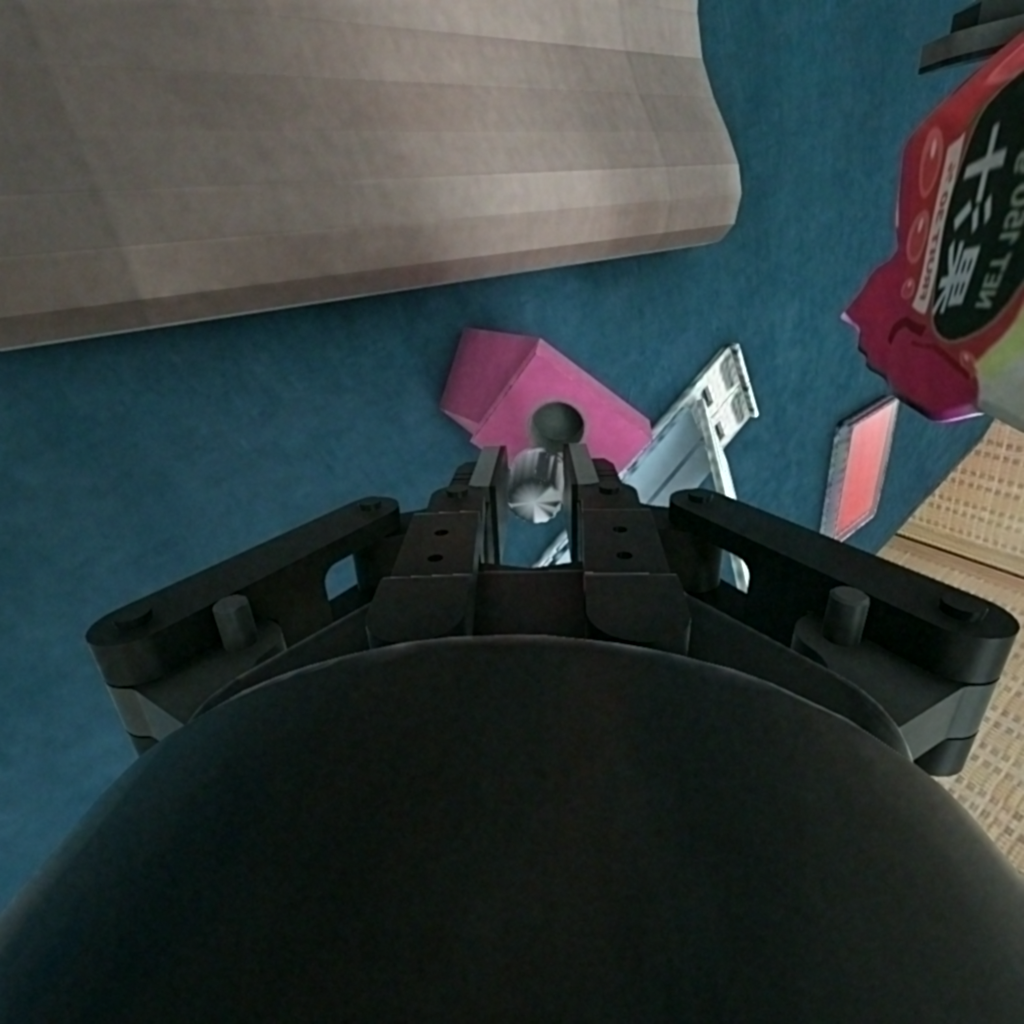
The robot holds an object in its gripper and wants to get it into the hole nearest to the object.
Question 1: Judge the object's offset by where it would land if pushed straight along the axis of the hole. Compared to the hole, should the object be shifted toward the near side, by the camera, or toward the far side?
Toward the near side, 3 mm.

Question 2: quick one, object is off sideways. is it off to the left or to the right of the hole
to the left

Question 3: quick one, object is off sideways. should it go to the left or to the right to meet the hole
to the right
